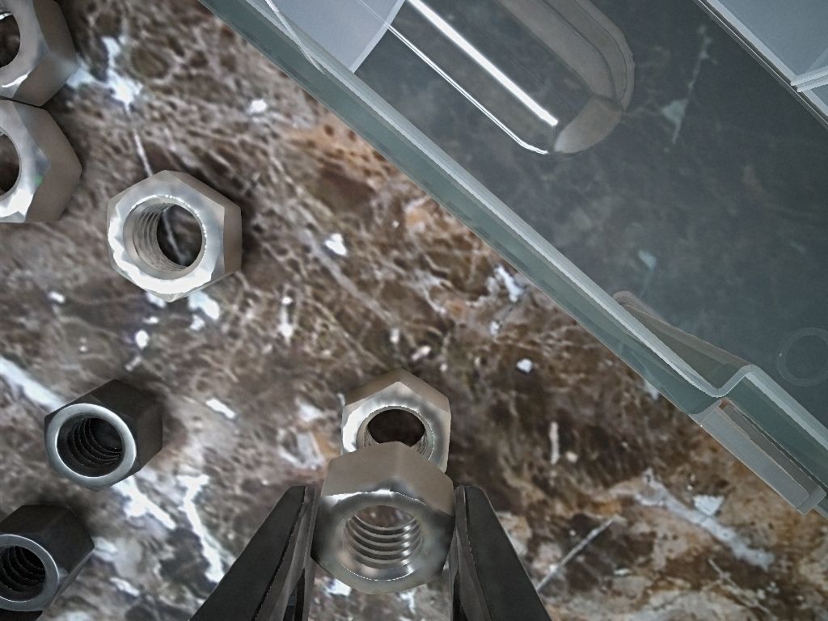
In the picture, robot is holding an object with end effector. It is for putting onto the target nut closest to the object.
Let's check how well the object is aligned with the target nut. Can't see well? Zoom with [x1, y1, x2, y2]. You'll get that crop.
[270, 350, 540, 620]
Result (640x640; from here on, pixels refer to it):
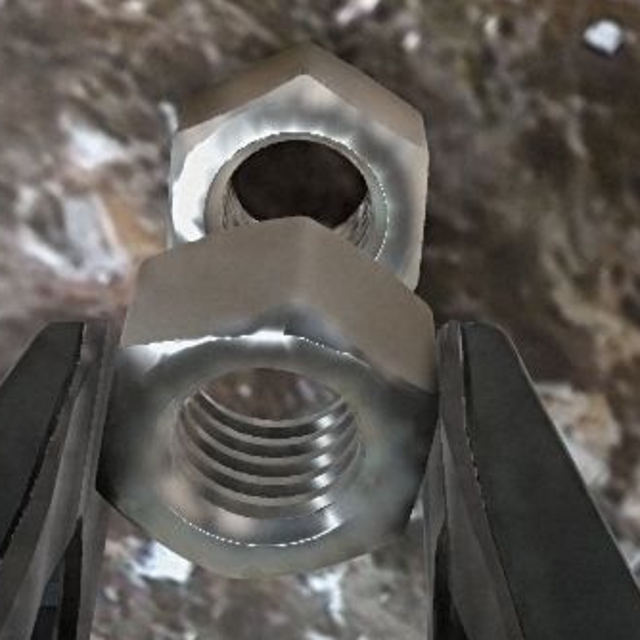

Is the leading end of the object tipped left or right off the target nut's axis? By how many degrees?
Left, 1°

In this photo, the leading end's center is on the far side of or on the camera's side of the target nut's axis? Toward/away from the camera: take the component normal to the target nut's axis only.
Far side

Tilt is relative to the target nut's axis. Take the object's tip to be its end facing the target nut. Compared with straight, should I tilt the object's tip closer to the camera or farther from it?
Farther from the camera.

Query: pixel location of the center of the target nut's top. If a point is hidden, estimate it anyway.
(295, 218)

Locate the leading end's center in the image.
(273, 342)

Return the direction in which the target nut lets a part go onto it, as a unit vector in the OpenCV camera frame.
[0.01, -0.19, 0.98]

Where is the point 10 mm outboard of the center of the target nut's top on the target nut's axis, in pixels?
(290, 270)

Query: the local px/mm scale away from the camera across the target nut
10.1

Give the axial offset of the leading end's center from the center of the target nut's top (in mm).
14 mm

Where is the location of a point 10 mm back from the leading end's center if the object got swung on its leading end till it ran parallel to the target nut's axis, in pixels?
(265, 414)

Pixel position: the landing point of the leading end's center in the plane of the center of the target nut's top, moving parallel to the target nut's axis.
(282, 264)

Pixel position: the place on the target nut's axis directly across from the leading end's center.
(288, 291)
